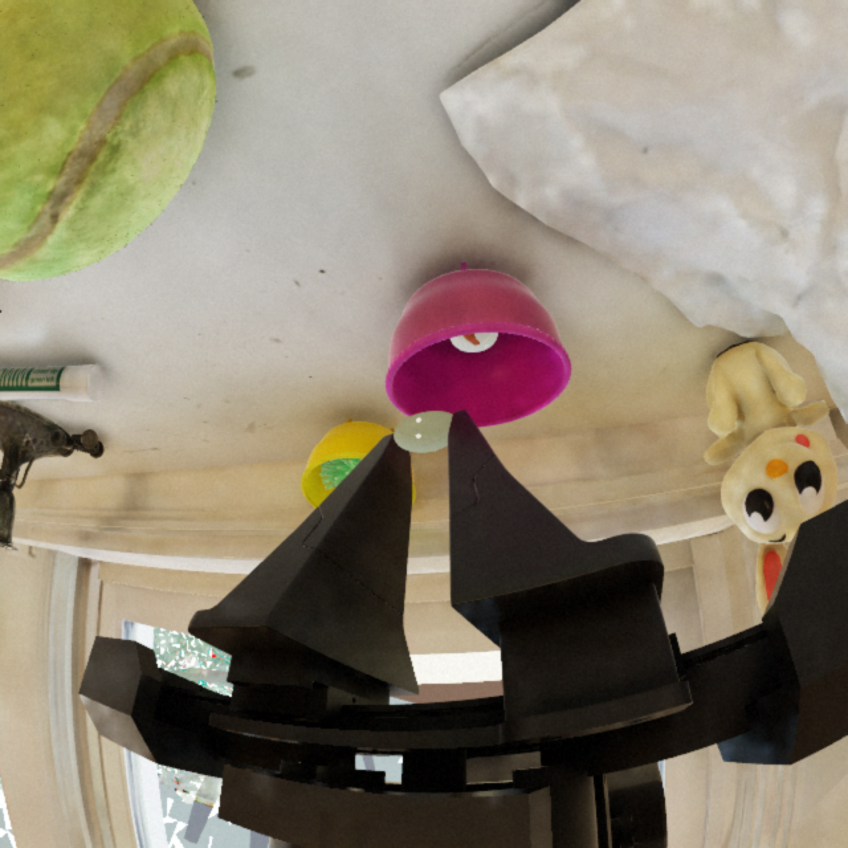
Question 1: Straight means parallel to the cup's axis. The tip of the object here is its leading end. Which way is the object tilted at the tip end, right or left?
Left
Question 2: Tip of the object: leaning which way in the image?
Left
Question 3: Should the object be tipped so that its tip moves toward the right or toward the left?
Its tip should move toward the right.
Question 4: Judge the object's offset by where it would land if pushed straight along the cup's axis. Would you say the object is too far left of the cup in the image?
Yes
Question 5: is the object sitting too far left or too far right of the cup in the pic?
too far left
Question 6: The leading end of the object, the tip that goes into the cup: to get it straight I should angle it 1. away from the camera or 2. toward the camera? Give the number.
1
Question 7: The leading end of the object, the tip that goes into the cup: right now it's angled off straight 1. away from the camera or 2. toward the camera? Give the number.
2
